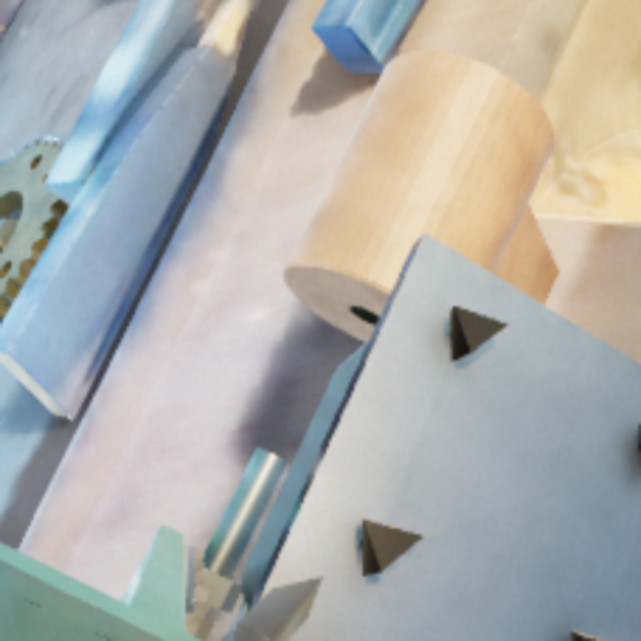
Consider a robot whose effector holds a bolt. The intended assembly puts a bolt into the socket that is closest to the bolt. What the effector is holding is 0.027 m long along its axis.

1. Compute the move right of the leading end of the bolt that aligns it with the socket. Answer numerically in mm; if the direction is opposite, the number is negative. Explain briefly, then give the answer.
Leading end at (272, 455), socket at (367, 316)
Gap along the axis ≈ 27.5 mm
Pushed straight in, it lands at (342, 313)
Its miss has a component of 23.7 px left
Scale that way ≈ 5.88 px/mm
Offset = 23.7 / 5.88 = 4.0 mm
Answer: 4.0

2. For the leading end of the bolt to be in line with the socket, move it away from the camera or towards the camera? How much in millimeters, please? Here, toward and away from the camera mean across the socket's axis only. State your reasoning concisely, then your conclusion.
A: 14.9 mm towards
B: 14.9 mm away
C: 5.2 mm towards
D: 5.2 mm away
Leading end at (272, 455), socket at (367, 316)
Gap along the axis ≈ 27.5 mm
Pushed straight in, it lands at (342, 313)
Its miss has a component of 8.6 px away from the camera
Scale that way ≈ 1.65 px/mm
Offset = 8.6 / 1.65 = 5.2 mm
Answer: C
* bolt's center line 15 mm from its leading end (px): (233, 534)
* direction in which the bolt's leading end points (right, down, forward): [0.44, -0.90, 0.09]
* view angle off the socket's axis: 74°
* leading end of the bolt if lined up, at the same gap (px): (295, 462)
